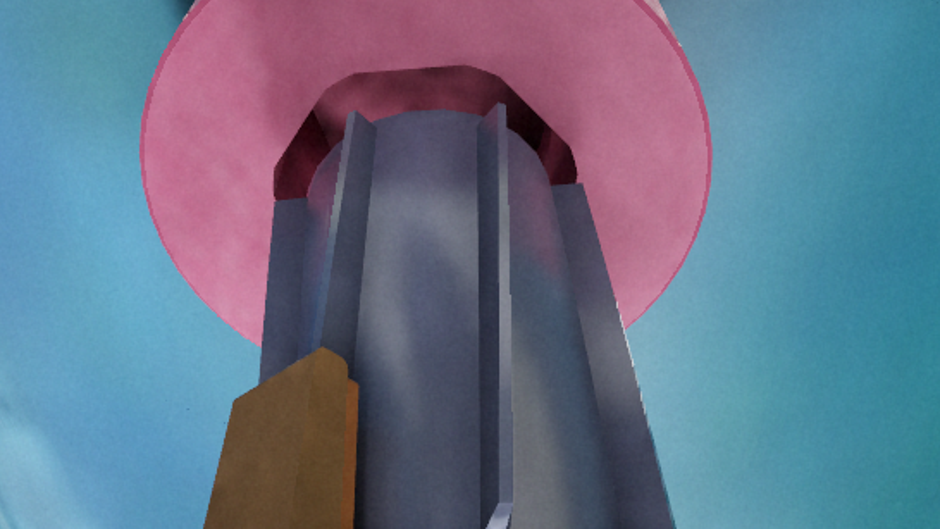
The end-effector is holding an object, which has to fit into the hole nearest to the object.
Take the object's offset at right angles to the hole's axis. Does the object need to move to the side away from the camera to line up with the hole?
Yes
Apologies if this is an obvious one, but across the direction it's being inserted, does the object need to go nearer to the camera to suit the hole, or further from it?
further
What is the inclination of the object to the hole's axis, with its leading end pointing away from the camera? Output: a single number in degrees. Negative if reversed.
-8.0
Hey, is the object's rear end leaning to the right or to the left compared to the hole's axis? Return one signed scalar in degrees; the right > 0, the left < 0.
5.4
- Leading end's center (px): [429, 207]
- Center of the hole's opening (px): [425, 199]
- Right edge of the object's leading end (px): [549, 205]
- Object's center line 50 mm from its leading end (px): [455, 485]
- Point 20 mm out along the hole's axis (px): [422, 275]
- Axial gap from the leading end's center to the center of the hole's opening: 3 mm
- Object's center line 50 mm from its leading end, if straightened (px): [418, 451]
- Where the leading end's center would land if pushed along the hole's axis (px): [430, 196]
